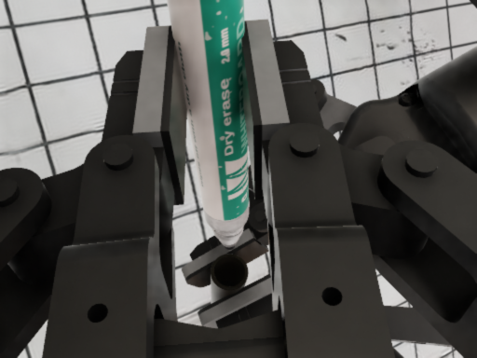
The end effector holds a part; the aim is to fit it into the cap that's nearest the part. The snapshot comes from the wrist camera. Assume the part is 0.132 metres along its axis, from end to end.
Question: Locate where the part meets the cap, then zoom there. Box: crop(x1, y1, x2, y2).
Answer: crop(190, 200, 290, 300)
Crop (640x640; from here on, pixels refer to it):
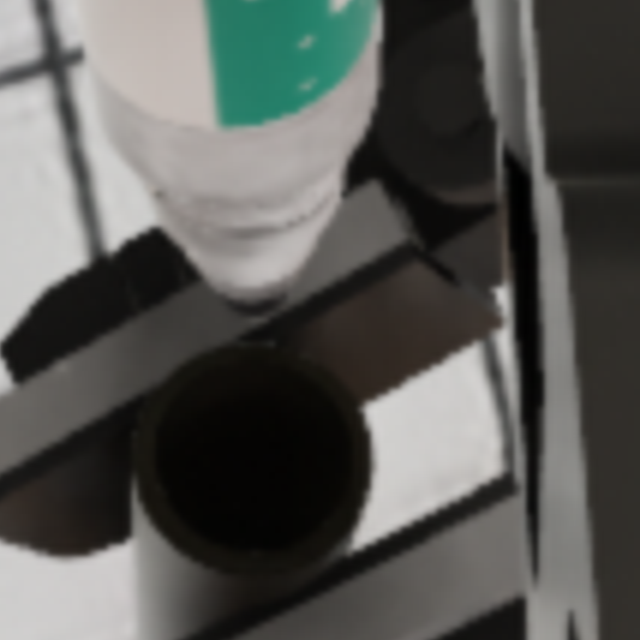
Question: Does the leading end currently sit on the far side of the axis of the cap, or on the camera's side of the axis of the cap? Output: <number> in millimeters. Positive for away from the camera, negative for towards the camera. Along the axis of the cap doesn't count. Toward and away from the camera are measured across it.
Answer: 4.2
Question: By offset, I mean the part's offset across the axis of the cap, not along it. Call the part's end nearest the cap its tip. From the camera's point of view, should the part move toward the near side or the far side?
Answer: Toward the near side.
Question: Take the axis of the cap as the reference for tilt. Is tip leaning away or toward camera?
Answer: toward
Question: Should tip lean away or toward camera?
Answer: away
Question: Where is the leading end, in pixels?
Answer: [257, 311]
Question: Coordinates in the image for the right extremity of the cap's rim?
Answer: [352, 468]
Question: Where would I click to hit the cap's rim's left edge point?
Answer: [155, 439]
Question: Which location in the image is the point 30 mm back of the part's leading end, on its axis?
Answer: [233, 65]
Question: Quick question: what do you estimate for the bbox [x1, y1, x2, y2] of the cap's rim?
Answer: [155, 361, 352, 549]
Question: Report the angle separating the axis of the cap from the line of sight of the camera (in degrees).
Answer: 20°
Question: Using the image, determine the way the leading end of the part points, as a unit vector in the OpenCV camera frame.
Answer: [0.03, 0.56, 0.83]
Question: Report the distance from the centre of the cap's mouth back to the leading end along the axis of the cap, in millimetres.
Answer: 13.7 mm
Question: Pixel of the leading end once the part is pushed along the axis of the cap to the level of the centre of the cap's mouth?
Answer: [246, 391]
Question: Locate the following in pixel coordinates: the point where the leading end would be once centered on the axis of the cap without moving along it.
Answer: [265, 376]
